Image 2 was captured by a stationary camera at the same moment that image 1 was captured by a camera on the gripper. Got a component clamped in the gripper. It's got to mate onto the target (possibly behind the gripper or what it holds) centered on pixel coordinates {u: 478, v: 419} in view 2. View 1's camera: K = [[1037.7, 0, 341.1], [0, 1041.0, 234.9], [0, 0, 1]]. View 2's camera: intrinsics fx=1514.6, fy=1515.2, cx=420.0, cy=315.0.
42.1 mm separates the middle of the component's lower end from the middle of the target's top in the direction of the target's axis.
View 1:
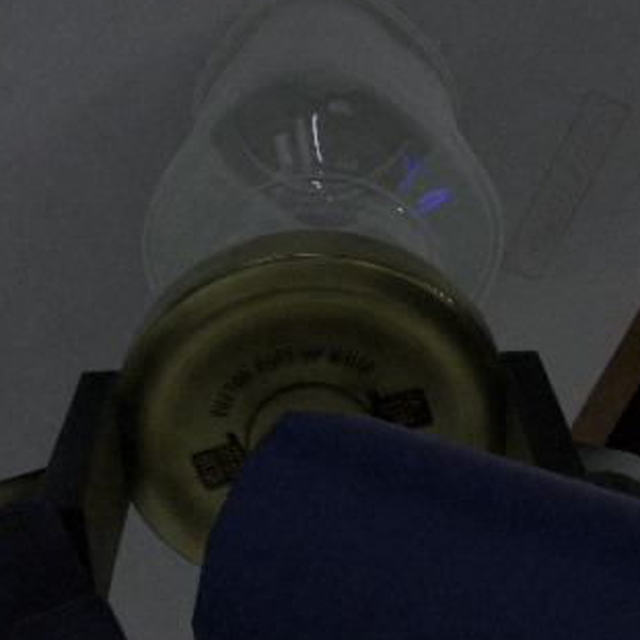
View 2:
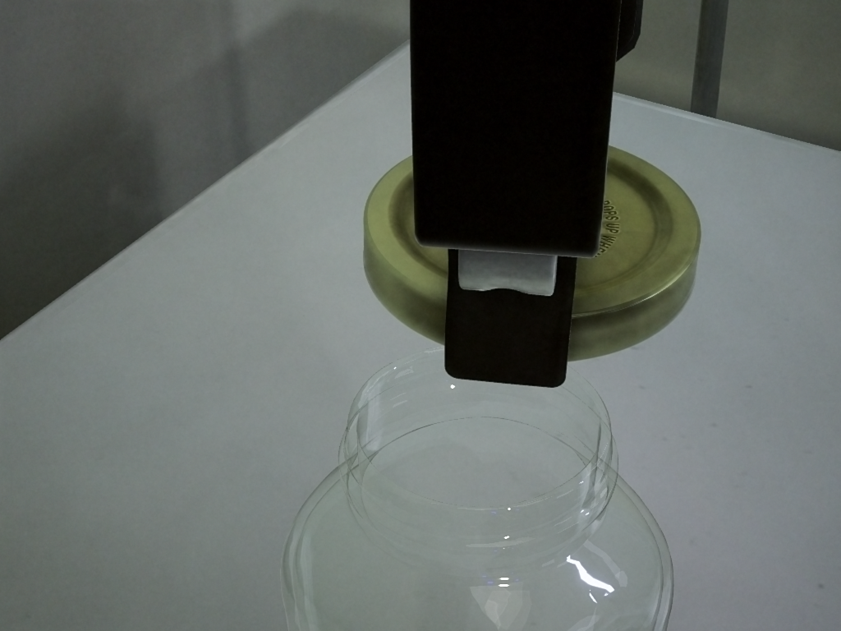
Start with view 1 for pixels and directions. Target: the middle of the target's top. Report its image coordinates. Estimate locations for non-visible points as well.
(317, 330)
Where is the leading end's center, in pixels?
(313, 403)
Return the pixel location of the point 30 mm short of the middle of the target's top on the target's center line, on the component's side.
(316, 410)
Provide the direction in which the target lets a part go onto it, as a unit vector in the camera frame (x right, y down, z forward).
[-0.01, -0.41, 0.91]
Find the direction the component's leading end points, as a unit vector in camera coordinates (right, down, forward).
[-0.03, -0.39, 0.92]
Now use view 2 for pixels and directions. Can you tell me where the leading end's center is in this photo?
(528, 260)
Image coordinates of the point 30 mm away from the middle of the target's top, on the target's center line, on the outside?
(480, 306)
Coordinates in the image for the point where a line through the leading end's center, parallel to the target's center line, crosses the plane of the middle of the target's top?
(522, 422)
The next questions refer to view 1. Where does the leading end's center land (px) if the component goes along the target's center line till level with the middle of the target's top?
(315, 290)
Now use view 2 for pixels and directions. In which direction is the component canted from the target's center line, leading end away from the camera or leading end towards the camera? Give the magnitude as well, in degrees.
1° away
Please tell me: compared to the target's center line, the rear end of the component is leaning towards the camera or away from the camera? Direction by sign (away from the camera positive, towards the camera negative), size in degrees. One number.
-1
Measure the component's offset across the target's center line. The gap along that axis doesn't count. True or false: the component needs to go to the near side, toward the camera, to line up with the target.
False
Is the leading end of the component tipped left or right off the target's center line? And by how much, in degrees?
1° left
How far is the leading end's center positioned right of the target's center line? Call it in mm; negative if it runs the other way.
9.4
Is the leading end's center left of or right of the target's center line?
right
